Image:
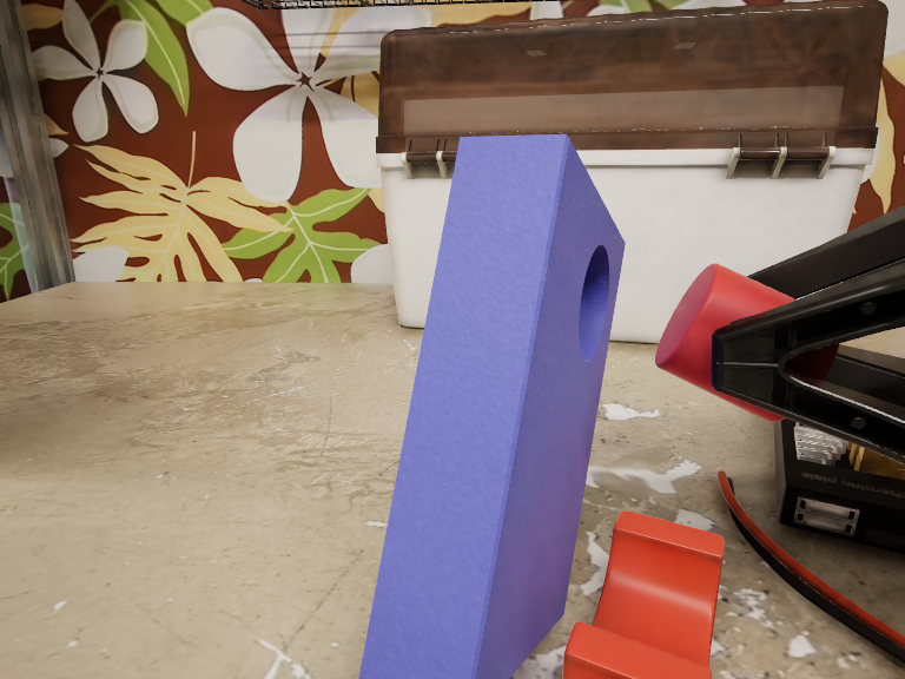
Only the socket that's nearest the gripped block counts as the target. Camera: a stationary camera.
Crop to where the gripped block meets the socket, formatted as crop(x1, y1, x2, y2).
crop(540, 140, 880, 480)
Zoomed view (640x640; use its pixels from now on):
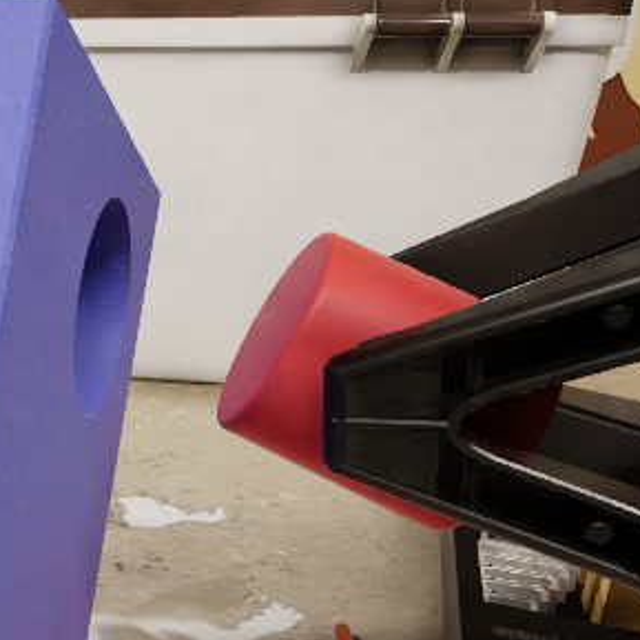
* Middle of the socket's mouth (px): (104, 308)
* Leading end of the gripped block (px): (269, 328)
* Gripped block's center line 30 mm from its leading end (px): (485, 431)
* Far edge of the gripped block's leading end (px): (253, 317)
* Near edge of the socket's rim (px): (76, 305)
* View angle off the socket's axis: 77.2°
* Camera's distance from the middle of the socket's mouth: 15.9 cm
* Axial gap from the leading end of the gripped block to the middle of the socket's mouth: 22 mm
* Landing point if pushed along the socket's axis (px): (103, 310)
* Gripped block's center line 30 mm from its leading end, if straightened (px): (531, 357)
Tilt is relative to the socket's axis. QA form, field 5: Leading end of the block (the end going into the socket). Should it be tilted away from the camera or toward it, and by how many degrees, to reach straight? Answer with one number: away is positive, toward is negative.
16.0°
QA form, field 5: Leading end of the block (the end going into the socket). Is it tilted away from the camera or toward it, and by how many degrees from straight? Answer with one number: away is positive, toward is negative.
-16.0°
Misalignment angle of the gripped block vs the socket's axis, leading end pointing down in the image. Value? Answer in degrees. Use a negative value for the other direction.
-20.0
